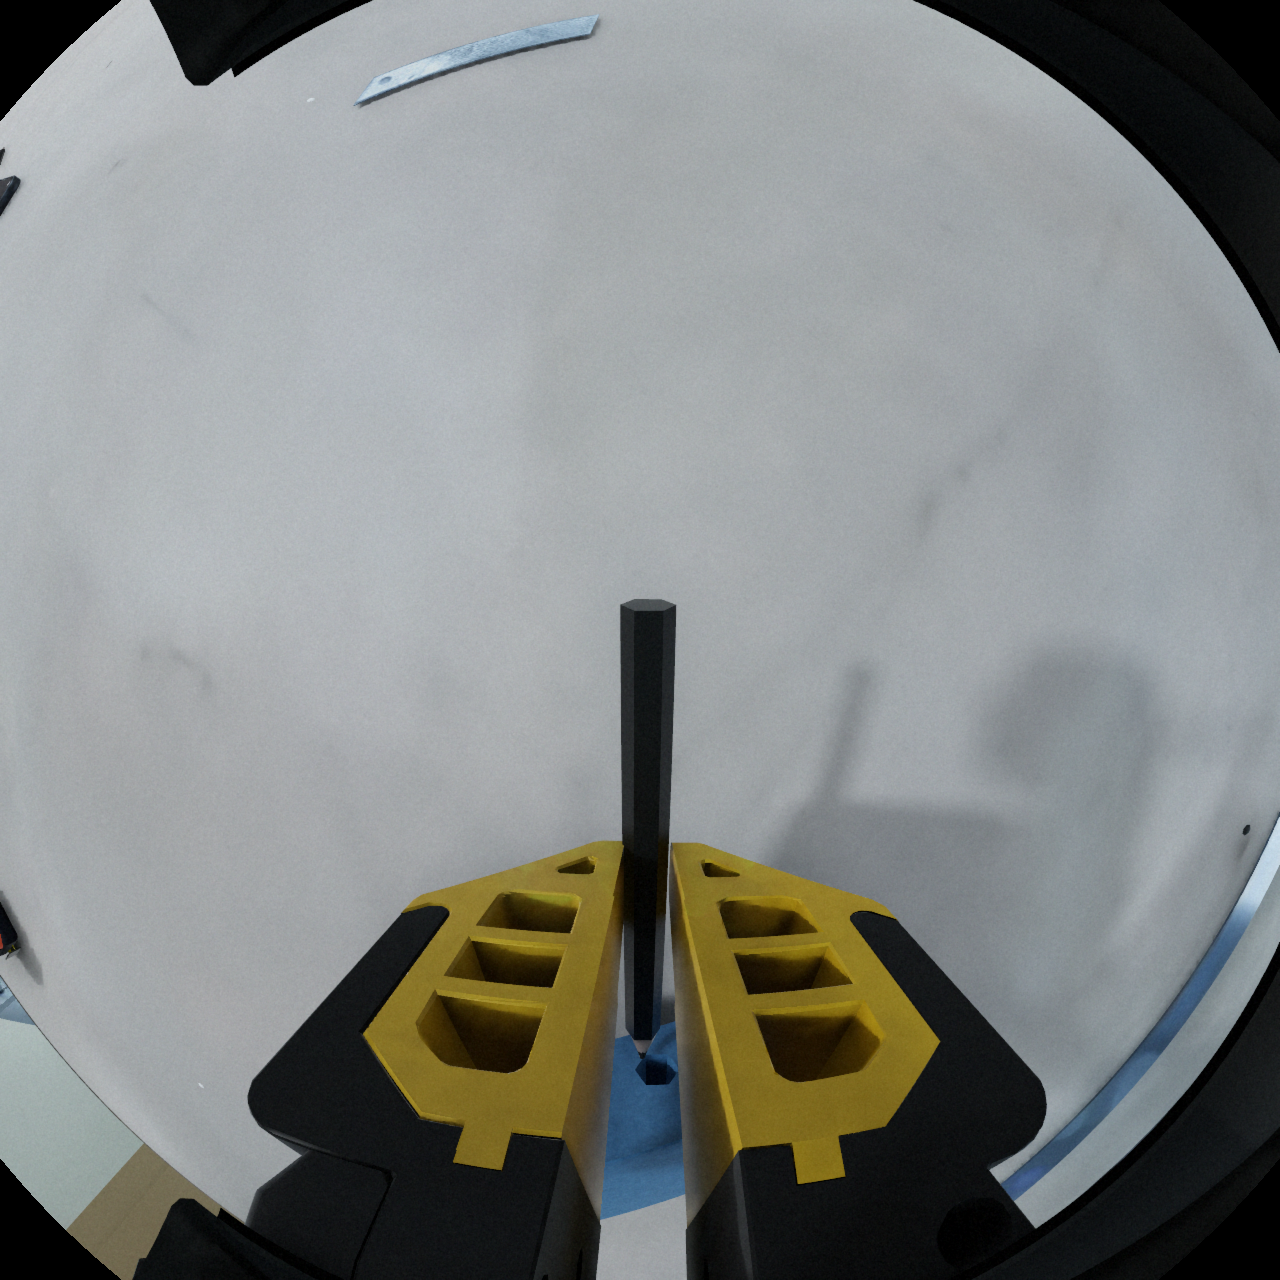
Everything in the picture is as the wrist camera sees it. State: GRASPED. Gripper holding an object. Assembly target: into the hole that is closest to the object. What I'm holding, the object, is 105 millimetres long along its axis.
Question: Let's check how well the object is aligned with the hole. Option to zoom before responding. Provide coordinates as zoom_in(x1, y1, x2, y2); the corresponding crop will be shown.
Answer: zoom_in(570, 990, 710, 1130)
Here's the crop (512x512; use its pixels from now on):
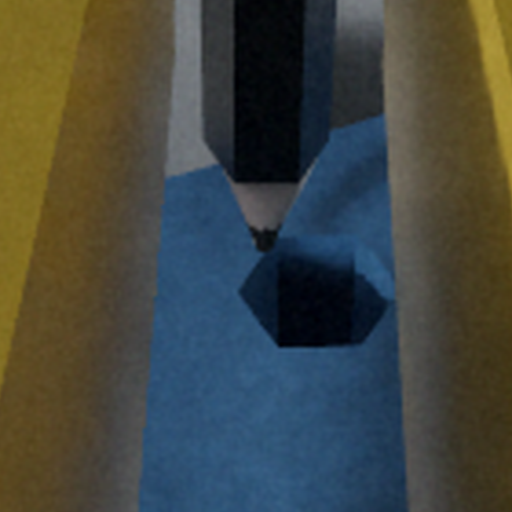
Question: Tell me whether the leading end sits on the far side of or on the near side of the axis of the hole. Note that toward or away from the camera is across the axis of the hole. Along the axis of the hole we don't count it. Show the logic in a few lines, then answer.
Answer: Leading end at [264, 245], hole at [318, 290]
Gap along the axis ≈ 2.3 mm
Pushed straight in, it lands at [264, 262]
Its miss has a component of 27.8 px to the far side
Scale that way ≈ 12.49 px/mm
Offset = 27.8 / 12.49 = 2.2 mm
So: far side
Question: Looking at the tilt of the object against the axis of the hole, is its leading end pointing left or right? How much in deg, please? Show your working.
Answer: Leading end at [264, 245]
20 mm back along its center line: [267, 77]
If it were straight, that would be at [263, 76]
The difference has a component of 3.7 px right
At about 17.73 px/mm, that's 3.7 / 17.73 = 0.2 mm
Its rear end leans asin(0.2 / 20) = 1° that way, so its leading end points left
So: left, 1 deg
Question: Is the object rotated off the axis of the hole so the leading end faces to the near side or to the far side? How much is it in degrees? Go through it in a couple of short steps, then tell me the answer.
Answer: Leading end at [264, 245]
20 mm back along its center line: [267, 77]
If it were straight, that would be at [263, 76]
The difference has a component of 1.1 px to the near side
At about 13.44 px/mm, that's 1.1 / 13.44 = 0.1 mm
Its rear end leans asin(0.1 / 20) = 0° that way
So: 0 deg
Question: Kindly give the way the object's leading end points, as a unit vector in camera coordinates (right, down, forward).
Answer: [-0.01, 0.95, 0.30]
